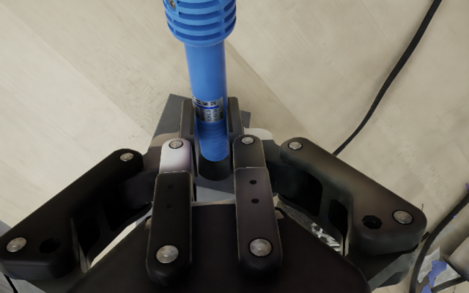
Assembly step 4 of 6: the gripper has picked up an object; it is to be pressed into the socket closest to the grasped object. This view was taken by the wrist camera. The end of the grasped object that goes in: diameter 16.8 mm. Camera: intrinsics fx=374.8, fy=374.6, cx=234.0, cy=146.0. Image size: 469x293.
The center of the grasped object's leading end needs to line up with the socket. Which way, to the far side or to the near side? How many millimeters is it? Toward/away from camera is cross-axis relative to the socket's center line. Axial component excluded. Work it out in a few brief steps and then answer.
Leading end at (215, 149), socket at (214, 166)
Gap along the axis ≈ 5.6 mm
Pushed straight in, it lands at (213, 155)
Its miss has a component of 9.8 px to the far side
Scale that way ≈ 1.26 px/mm
Offset = 9.8 / 1.26 = 7.8 mm
Answer: near side, 7.8 mm
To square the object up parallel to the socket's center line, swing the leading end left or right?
left
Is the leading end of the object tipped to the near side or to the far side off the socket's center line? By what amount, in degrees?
far side, 14°
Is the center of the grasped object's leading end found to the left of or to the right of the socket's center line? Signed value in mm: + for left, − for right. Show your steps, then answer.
Leading end at (215, 149), socket at (214, 166)
Gap along the axis ≈ 5.6 mm
Pushed straight in, it lands at (213, 155)
Its miss has a component of 3.0 px left
Scale that way ≈ 1.74 px/mm
Offset = 3.0 / 1.74 = 1.7 mm
Answer: 1.7
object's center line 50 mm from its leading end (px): (209, 91)
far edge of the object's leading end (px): (217, 137)
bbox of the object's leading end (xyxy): [200, 137, 229, 161]
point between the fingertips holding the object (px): (211, 115)
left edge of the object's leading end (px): (201, 147)
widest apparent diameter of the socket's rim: 38 px
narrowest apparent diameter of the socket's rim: 28 px
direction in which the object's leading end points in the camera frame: [0.01, 0.54, 0.84]
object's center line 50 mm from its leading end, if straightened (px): (233, 77)
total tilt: 18°
